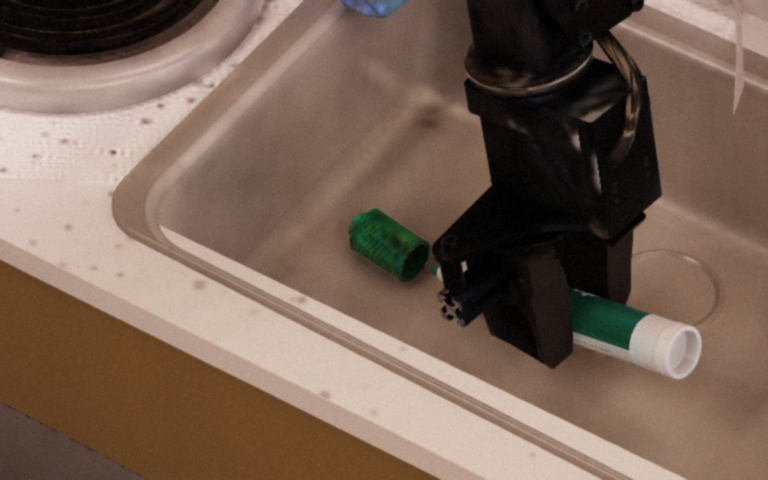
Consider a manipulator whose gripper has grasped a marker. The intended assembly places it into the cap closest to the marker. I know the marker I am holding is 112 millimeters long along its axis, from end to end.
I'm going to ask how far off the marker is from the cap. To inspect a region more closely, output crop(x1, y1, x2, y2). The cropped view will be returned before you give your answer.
crop(360, 200, 460, 300)
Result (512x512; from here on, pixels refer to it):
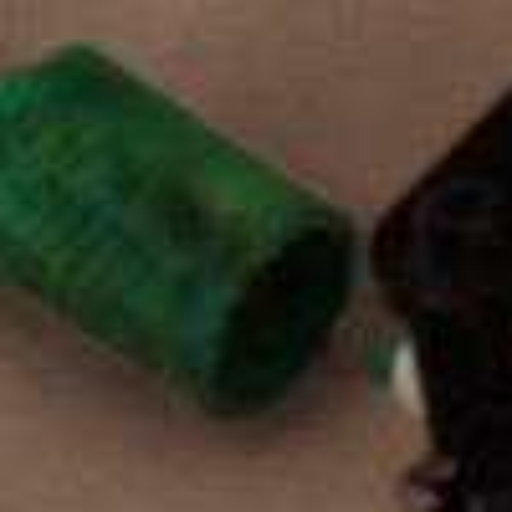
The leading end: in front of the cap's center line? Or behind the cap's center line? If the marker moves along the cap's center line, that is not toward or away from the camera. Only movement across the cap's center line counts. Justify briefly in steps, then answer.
Leading end at [378, 355], cap at [281, 317]
Gap along the axis ≈ 7.1 mm
Pushed straight in, it lands at [300, 304]
Its miss has a component of 8.5 px away from the viewer
Scale that way ≈ 6.53 px/mm
Offset = 8.5 / 6.53 = 1.3 mm
=> Behind
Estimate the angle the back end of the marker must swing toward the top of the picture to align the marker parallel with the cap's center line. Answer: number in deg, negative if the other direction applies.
-11
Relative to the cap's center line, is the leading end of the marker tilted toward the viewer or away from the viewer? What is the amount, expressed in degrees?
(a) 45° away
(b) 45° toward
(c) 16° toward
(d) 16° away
d
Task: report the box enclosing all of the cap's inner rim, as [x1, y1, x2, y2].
[213, 227, 349, 407]
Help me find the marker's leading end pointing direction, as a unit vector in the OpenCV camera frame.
[-0.70, -0.23, 0.67]
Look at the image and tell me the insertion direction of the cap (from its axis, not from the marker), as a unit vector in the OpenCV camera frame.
[-0.75, -0.48, 0.46]
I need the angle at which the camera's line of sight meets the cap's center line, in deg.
64°
